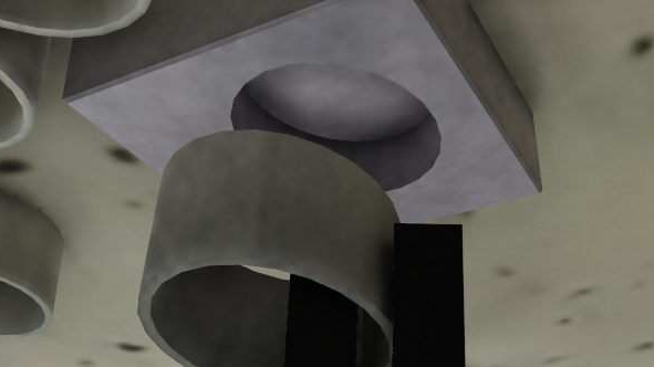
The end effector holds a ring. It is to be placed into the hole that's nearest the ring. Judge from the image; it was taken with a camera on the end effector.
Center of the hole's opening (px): (338, 135)
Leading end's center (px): (284, 216)
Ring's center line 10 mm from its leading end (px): (278, 281)
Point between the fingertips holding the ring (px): (380, 232)
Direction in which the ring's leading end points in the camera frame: [0.01, -0.81, 0.59]
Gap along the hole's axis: 21.1 mm
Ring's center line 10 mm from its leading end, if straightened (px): (282, 286)
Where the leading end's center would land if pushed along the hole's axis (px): (288, 84)
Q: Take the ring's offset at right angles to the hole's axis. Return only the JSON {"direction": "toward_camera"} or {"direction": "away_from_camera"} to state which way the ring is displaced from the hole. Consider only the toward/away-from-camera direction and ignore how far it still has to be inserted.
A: {"direction": "toward_camera"}
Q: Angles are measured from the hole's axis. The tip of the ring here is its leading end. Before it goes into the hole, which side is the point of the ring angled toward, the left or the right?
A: It's angled toward the right.
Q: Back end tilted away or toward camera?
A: toward
